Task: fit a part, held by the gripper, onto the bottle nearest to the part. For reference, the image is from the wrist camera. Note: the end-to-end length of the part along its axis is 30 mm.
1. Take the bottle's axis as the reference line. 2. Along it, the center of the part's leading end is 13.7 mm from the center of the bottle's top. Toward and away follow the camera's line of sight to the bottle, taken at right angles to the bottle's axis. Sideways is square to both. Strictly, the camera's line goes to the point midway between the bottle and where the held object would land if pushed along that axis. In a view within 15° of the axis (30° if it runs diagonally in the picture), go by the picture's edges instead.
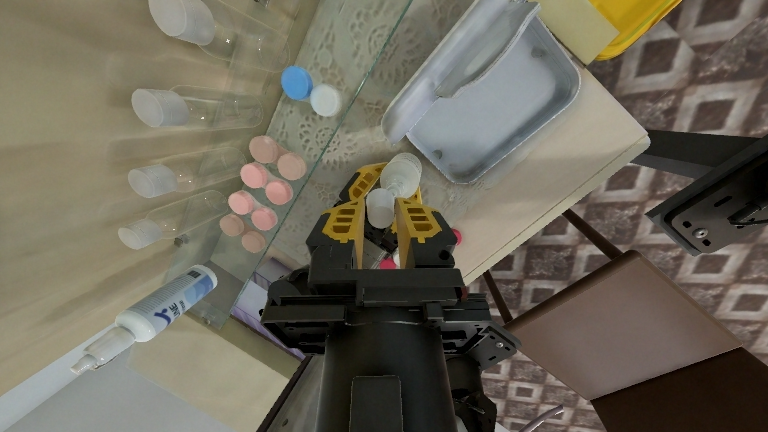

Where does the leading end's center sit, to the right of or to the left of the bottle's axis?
left

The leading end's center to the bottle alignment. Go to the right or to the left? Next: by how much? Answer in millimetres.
7 mm right

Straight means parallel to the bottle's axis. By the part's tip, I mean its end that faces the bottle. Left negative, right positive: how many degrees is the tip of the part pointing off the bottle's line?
-13°

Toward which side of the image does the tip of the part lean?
Left

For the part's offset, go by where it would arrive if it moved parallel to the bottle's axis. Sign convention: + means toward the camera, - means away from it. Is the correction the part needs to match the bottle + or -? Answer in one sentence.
The correction is +.

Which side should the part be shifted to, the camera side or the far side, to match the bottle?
The camera side, 5 mm.
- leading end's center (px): (380, 201)
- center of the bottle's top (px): (391, 195)
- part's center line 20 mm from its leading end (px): (380, 211)
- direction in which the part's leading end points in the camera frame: [-0.03, -0.48, 0.88]
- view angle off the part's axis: 25°
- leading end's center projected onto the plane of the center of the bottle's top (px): (383, 196)
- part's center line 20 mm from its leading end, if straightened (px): (375, 209)
